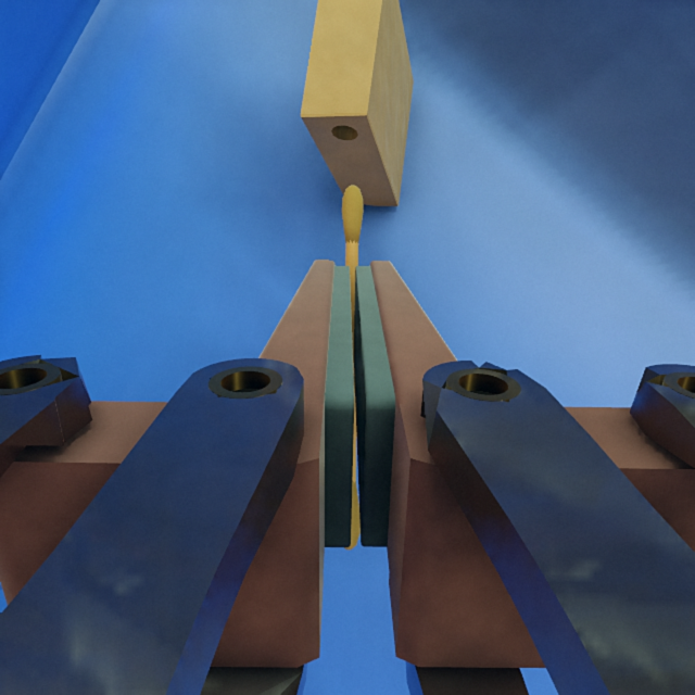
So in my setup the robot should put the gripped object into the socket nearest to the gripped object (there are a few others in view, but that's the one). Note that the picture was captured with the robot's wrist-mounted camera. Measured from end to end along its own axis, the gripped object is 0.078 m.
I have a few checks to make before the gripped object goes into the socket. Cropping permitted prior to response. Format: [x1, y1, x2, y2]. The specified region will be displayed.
[240, 100, 490, 350]
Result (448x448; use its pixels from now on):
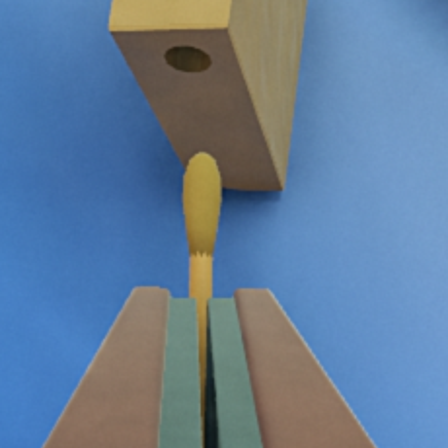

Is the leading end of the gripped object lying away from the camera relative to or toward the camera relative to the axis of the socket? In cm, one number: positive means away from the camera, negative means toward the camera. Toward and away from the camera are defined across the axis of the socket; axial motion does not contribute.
-0.18

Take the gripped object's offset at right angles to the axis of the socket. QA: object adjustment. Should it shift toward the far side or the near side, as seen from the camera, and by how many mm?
Far side, 1.8 mm

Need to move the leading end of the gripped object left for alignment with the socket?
yes

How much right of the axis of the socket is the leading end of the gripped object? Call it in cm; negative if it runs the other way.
0.35

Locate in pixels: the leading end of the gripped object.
(202, 154)

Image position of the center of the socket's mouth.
(187, 59)

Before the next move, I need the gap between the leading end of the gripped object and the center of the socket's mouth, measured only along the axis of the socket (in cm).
1.35 cm

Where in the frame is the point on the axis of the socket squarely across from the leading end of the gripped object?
(174, 157)

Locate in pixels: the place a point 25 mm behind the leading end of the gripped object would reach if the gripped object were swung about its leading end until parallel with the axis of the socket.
(176, 348)

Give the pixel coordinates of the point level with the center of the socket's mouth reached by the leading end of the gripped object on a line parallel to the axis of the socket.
(215, 56)
